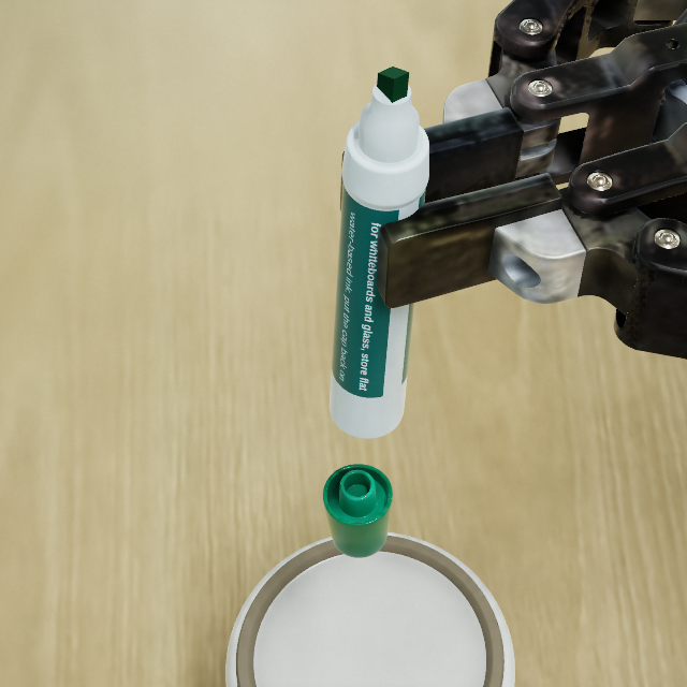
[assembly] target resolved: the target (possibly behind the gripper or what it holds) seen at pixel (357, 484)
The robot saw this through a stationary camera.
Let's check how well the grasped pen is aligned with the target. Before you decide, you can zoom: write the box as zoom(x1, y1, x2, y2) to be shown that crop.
zoom(230, 340, 440, 550)
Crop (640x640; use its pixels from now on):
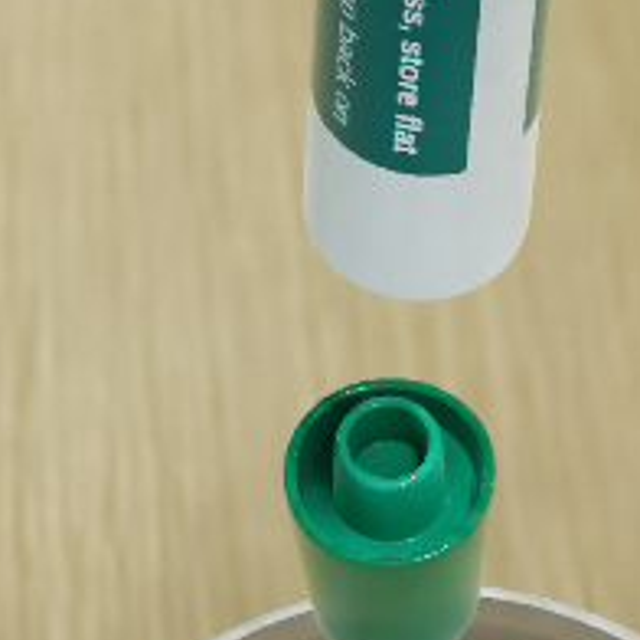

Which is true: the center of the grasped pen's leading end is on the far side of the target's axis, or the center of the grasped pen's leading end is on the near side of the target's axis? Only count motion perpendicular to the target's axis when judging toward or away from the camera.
far side

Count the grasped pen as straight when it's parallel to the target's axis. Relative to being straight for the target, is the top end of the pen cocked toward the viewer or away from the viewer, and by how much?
Away from the viewer, 2°

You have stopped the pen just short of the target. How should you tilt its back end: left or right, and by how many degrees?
Left, 4°

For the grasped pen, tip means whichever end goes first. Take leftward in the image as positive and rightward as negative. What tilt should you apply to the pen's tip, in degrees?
-4°

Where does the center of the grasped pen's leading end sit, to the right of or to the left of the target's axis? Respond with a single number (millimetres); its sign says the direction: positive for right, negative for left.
3.0

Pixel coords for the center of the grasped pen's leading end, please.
(416, 208)

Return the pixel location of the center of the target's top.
(388, 441)

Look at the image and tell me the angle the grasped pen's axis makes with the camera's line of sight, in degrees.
34

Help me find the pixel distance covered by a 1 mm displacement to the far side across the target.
10.2

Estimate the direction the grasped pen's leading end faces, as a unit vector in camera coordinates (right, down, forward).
[-0.03, 0.59, 0.81]

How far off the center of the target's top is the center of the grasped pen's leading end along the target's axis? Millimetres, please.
36.0 mm

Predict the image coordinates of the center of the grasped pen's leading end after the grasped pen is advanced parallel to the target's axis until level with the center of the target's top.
(422, 428)
